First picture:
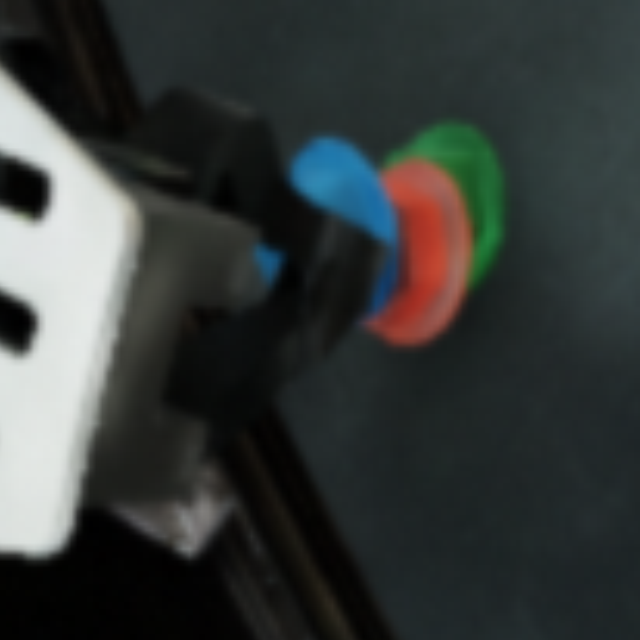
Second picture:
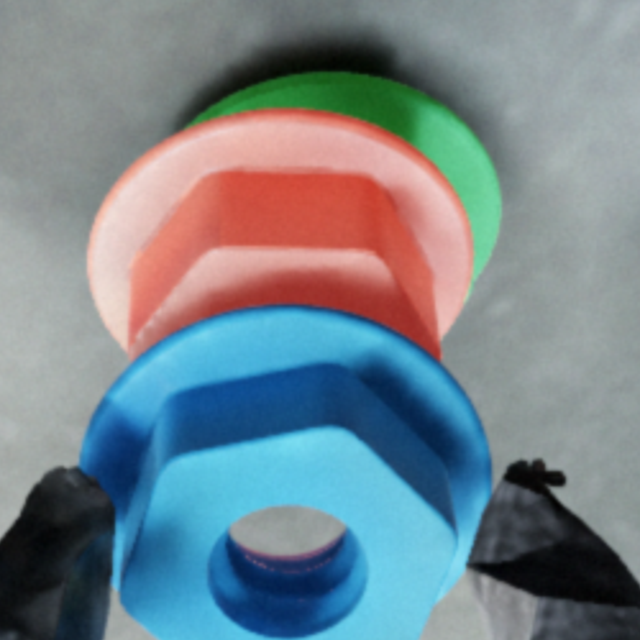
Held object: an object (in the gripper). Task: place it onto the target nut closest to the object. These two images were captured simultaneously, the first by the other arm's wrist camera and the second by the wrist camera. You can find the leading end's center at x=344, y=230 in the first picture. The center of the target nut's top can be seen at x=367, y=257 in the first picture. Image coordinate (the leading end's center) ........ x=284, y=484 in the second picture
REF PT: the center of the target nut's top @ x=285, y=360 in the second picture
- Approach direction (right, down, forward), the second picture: [-0.04, -0.70, 0.71]
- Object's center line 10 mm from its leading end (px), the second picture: x=287, y=552
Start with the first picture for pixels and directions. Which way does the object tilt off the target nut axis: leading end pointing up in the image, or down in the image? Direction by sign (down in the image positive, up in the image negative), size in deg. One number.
-16
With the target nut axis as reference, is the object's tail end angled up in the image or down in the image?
Down
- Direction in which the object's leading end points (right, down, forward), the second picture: [-0.02, -0.47, 0.88]
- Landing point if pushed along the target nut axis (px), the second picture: x=281, y=408
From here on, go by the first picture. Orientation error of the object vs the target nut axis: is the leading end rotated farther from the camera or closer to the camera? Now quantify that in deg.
Closer, 5°
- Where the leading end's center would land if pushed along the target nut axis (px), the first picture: x=375, y=227
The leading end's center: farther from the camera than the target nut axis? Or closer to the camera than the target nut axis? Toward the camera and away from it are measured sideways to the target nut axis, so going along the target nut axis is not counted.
Closer
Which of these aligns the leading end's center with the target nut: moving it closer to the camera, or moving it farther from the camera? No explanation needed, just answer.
Farther
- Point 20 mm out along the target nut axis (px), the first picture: x=293, y=267
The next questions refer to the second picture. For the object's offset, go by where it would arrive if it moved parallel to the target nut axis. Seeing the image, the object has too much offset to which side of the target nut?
The left
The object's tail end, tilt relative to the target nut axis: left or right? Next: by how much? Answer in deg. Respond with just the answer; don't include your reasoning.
0°
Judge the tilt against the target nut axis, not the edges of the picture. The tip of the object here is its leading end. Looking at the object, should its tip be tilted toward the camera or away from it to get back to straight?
toward
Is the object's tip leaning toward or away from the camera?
It's leaning away from the camera.
